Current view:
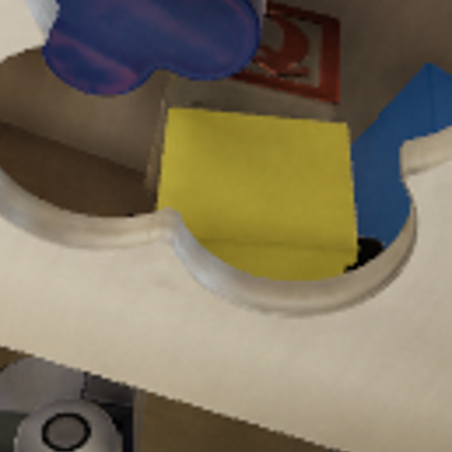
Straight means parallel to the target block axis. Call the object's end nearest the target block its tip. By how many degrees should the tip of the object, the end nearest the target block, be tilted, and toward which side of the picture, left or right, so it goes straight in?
4° to the right

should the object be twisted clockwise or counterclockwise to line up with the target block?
clockwise

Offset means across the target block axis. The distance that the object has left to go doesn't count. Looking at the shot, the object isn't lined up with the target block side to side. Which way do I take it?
Left

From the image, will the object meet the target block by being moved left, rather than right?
Yes
